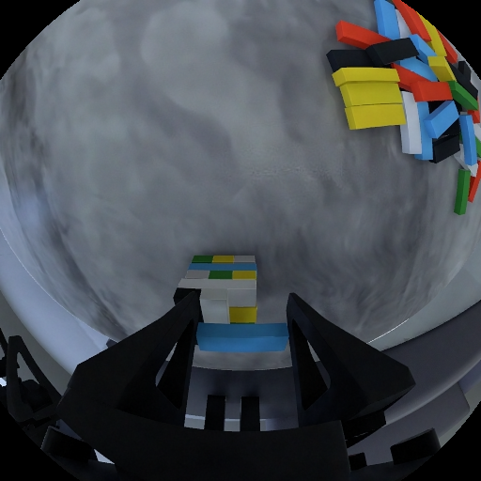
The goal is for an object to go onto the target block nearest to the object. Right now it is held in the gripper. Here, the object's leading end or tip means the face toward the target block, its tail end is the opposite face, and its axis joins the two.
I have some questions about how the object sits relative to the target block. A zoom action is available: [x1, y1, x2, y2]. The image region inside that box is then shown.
[200, 260, 330, 390]
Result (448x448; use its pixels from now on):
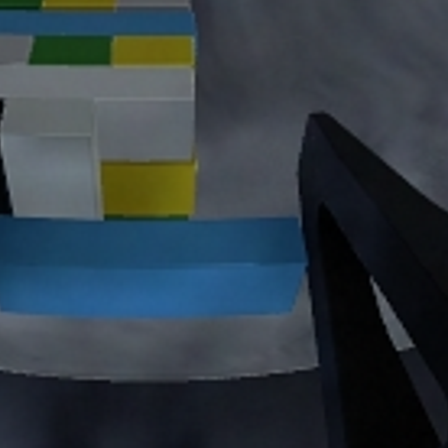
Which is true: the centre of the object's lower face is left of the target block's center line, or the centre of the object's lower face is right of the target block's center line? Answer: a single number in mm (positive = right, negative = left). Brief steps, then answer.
Leading end at [146, 247], target block at [148, 191]
Gap along the axis ≈ 20.5 mm
Pushed straight on, it lands at [147, 164]
Its miss has a component of 1.7 px left
Scale that way ≈ 5.04 px/mm
Offset = 1.7 / 5.04 = 0.3 mm
So: -0.3
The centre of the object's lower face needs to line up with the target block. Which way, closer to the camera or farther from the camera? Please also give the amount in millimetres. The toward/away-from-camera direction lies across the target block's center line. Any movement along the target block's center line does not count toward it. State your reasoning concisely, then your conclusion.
Leading end at [146, 247], target block at [148, 191]
Gap along the axis ≈ 20.5 mm
Pushed straight on, it lands at [147, 164]
Its miss has a component of 27.2 px closer to the camera
Scale that way ≈ 3.34 px/mm
Offset = 27.2 / 3.34 = 8.1 mm
So: Farther, 8.1 mm
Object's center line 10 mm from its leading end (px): [146, 294]
